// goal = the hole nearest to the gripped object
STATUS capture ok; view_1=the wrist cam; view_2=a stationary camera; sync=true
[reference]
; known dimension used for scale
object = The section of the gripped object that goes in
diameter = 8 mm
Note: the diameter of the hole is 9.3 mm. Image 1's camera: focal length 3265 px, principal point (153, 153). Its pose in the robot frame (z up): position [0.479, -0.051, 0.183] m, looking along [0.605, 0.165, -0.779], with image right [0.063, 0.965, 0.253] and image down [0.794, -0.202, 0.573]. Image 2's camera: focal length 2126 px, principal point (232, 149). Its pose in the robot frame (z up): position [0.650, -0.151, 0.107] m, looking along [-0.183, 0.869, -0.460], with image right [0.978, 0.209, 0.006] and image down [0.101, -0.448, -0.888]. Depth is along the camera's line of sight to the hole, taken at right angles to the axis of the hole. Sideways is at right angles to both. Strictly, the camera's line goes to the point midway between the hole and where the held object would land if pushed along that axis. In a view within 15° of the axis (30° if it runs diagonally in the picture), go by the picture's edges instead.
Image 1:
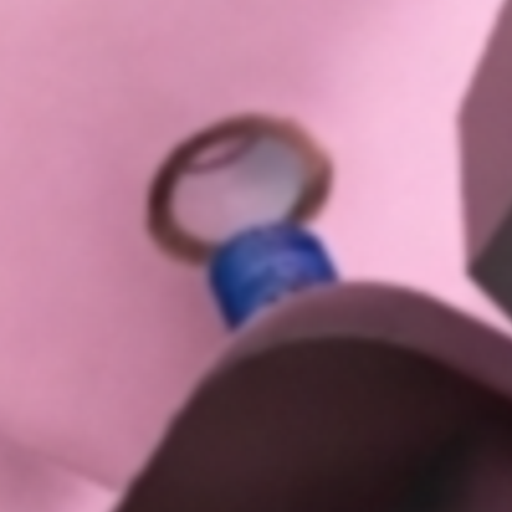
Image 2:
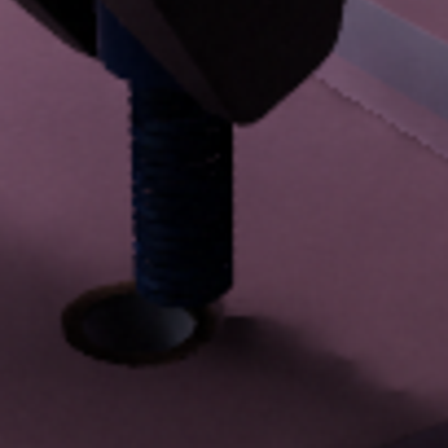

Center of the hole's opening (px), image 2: (138, 321)
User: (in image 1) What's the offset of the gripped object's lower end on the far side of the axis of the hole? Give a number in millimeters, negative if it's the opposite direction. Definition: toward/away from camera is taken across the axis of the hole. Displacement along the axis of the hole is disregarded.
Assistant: 3.7
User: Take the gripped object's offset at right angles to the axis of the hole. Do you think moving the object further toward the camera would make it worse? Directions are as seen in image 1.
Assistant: No
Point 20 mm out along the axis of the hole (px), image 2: (134, 99)
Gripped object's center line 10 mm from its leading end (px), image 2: (182, 172)
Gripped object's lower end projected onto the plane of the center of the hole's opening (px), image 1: (251, 233)
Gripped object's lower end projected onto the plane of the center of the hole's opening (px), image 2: (184, 322)
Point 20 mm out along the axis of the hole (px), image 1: (327, 380)
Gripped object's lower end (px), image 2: (183, 282)
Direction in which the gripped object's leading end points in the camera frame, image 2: [0.00, 0.88, 0.47]
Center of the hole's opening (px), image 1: (239, 193)
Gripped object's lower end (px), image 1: (267, 267)
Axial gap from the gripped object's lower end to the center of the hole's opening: 3.8 mm
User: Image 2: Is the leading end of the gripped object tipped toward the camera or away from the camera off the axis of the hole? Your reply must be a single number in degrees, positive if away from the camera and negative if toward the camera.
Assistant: 0.5
